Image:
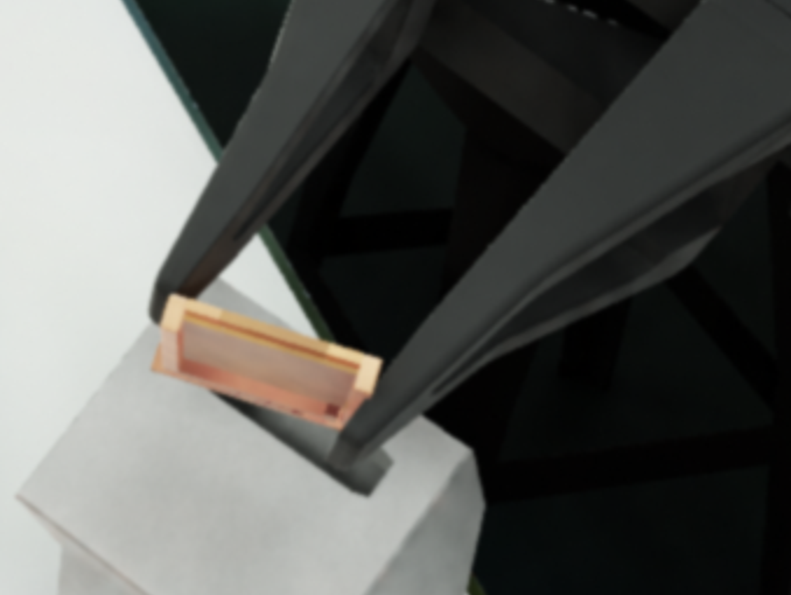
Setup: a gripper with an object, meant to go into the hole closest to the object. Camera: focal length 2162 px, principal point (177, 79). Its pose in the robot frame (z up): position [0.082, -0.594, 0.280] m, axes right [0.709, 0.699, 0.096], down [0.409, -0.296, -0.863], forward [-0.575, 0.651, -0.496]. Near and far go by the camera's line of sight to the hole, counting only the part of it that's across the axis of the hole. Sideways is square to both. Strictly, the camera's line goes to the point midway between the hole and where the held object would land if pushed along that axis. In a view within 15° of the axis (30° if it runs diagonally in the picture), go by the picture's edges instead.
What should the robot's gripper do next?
Swing the object's back end 6 degrees left and 11 degrees away from the camera, pivoting on its leading end. Turn it 20 degrees clockwise, as seen from its back end. Move the object 2.0 mm right and 1.1 mm away from the camera. Then slide it straight in.
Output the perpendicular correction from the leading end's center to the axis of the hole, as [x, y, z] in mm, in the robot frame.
[-0.1, 1.8, 1.4]
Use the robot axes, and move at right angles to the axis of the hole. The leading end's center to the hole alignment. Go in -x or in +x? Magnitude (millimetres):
-x, 0.1 mm
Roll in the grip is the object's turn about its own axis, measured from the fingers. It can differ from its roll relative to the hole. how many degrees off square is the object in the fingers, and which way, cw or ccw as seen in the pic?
21° ccw
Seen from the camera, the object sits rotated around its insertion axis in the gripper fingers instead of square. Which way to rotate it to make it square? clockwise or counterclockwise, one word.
clockwise
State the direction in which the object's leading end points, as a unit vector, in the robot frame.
[-0.41, 0.53, -0.74]
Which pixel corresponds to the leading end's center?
(261, 391)
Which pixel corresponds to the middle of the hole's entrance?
(286, 412)
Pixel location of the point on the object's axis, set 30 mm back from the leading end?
(269, 351)
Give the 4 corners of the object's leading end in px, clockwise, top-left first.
(159, 344), (373, 412), (366, 439), (150, 370)
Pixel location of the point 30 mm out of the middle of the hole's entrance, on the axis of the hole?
(256, 348)
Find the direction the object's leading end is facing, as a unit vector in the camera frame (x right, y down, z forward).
[0.00, 0.31, 0.95]
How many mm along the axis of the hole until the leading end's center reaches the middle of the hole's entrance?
16.4 mm
